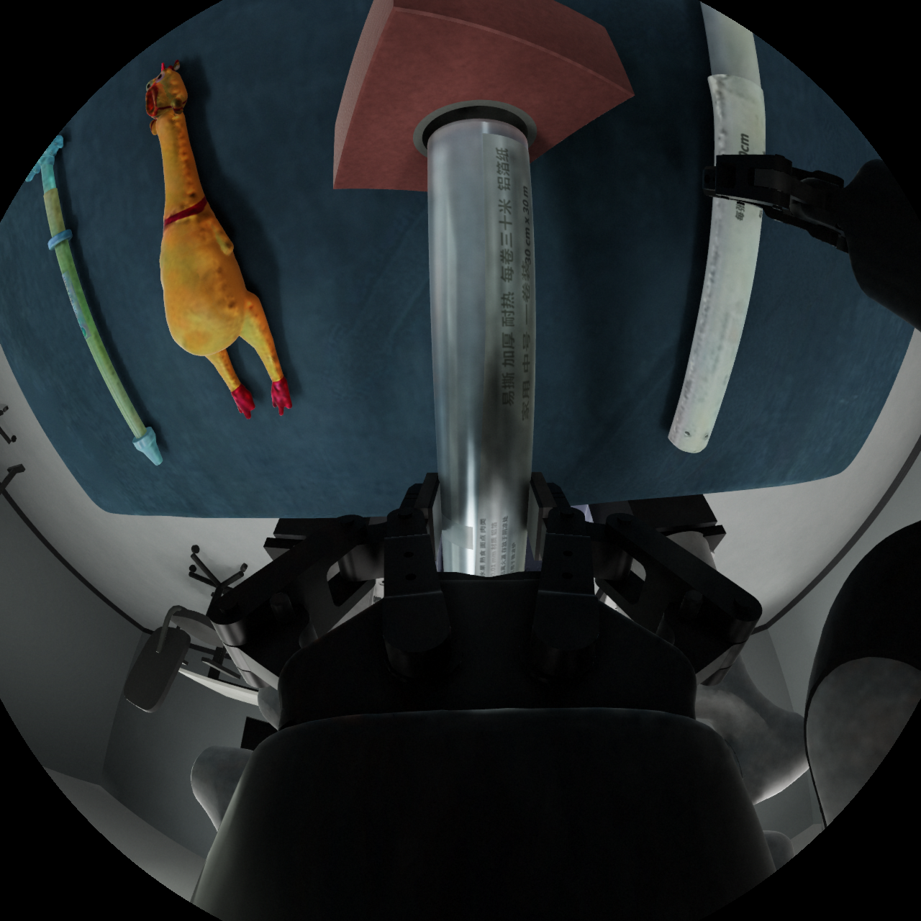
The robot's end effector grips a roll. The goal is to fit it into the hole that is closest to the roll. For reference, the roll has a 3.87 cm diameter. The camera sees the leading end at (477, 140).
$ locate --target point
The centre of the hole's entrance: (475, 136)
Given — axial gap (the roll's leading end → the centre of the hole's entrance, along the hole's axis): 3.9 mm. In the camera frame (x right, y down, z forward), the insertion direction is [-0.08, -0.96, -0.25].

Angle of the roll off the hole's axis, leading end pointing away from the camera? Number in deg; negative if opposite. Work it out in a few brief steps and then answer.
Leading end at (477, 140)
50 mm back along its center line: (481, 252)
If it were straight, that would be at (490, 248)
The difference has a component of 4.1 px farther from the camera
At about 0.84 px/mm, that's 4.1 / 0.84 = 4.9 mm
Its back end leans asin(4.9 / 50) = 6° that way, so its leading end points closer to the camera
Answer: -6

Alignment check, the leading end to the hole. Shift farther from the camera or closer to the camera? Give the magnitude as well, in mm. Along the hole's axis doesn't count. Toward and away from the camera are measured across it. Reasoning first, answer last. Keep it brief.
Leading end at (477, 140), hole at (475, 136)
Gap along the axis ≈ 3.9 mm
Pushed straight in, it lands at (476, 133)
Its miss has a component of 3.5 px closer to the camera
Scale that way ≈ 1.34 px/mm
Offset = 3.5 / 1.34 = 2.6 mm
Answer: Farther, 2.6 mm

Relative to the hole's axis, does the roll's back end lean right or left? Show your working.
Leading end at (477, 140)
50 mm back along its center line: (481, 252)
If it were straight, that would be at (490, 248)
The difference has a component of 9.2 px left
At about 2.76 px/mm, that's 9.2 / 2.76 = 3.3 mm
Its back end leans asin(3.3 / 50) = 4° that way, so its leading end points right
Answer: Left
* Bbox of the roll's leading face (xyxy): [428, 116, 525, 159]
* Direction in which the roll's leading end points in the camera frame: [-0.02, -0.94, -0.35]
